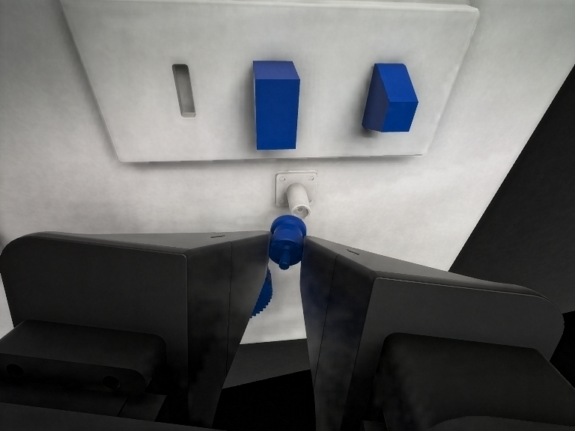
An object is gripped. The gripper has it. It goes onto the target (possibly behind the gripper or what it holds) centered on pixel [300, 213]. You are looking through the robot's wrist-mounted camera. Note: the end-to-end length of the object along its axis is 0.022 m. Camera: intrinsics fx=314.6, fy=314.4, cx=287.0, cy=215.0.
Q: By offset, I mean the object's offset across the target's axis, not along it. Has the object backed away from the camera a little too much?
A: Yes
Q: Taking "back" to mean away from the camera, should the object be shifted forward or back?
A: forward
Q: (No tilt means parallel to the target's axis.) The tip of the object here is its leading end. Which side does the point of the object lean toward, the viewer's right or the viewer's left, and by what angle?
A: The viewer's right, 10°
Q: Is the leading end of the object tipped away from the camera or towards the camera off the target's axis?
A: Away
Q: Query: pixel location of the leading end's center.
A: x=288, y=229
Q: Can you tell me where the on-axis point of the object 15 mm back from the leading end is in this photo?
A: x=285, y=253
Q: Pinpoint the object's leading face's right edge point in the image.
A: x=306, y=227
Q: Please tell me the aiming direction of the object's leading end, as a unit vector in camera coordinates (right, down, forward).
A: [0.08, -0.56, 0.83]
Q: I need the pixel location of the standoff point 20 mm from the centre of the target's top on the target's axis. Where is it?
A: x=309, y=250
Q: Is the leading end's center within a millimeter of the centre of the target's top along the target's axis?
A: No
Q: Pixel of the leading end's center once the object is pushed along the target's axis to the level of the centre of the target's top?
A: x=287, y=220
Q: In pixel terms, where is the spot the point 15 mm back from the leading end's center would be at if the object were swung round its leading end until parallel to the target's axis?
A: x=293, y=258
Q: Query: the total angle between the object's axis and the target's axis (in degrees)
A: 14
